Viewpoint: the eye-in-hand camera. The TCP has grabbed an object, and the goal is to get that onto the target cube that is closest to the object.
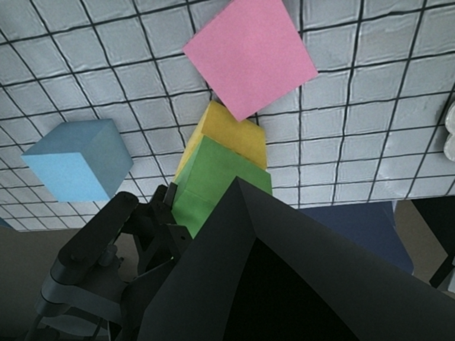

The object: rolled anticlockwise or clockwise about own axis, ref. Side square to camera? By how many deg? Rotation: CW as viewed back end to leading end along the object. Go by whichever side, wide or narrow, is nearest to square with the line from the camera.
clockwise, 22°
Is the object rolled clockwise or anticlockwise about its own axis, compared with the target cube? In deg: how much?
clockwise, 2°
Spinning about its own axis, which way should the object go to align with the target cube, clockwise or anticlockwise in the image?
It should go anticlockwise.
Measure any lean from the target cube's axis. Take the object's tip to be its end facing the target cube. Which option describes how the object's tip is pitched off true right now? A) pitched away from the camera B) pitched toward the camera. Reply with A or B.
A
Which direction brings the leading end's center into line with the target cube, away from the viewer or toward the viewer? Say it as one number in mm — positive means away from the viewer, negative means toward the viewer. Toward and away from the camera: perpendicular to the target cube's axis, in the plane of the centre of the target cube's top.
4.3
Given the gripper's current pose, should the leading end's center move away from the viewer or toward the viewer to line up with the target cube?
away
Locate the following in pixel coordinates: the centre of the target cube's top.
(217, 175)
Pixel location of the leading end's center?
(218, 180)
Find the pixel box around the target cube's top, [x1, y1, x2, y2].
[171, 132, 268, 208]
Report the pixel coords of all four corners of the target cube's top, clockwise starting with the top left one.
(200, 132), (268, 168), (230, 208), (171, 182)
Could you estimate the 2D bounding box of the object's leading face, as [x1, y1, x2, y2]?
[170, 133, 271, 217]
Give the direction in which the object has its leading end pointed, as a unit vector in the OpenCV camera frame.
[0.09, -0.58, 0.81]
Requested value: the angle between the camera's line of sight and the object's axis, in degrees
38°
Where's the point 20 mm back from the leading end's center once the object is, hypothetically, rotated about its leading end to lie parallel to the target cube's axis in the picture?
(215, 196)
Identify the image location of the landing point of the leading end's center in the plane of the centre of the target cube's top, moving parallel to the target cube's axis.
(219, 172)
